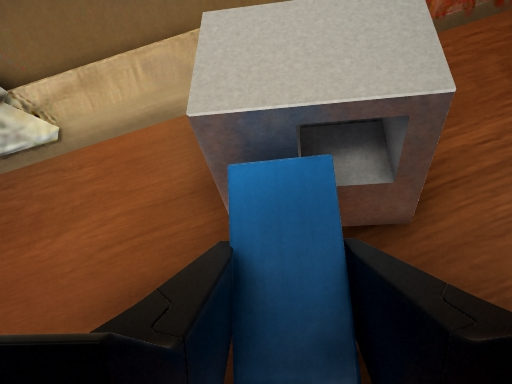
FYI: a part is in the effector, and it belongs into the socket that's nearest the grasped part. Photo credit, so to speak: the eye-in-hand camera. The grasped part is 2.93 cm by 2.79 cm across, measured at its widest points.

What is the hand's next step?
Tilt the part's back end 2 degrees left and 13 degrees closer to the camera, pivoting on its leading end. Shift the part 19.8 mm right and 1.6 mm closer to the camera. Then push it straight in.
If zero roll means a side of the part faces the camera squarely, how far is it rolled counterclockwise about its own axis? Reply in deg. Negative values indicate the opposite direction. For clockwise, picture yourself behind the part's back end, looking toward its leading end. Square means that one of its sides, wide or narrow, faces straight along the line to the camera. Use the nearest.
+3
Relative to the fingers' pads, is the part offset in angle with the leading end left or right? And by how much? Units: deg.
left, 2 degrees
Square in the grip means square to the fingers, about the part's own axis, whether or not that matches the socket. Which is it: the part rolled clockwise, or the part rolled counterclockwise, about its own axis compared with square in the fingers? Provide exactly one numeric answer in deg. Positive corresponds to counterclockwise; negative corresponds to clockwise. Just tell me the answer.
+8
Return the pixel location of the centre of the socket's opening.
(349, 156)
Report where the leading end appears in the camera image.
(282, 178)
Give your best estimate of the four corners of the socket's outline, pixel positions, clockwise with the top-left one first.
(295, 125), (409, 115), (394, 182), (302, 188)
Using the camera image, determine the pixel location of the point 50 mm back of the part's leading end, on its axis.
(297, 359)
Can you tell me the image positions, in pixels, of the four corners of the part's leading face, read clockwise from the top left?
(226, 163), (332, 152), (328, 190), (244, 198)
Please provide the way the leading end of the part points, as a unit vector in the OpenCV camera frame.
[-0.05, -0.94, 0.35]
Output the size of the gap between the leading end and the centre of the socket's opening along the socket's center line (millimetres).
5.0 mm
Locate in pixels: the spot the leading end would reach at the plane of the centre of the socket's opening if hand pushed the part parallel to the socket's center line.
(282, 164)
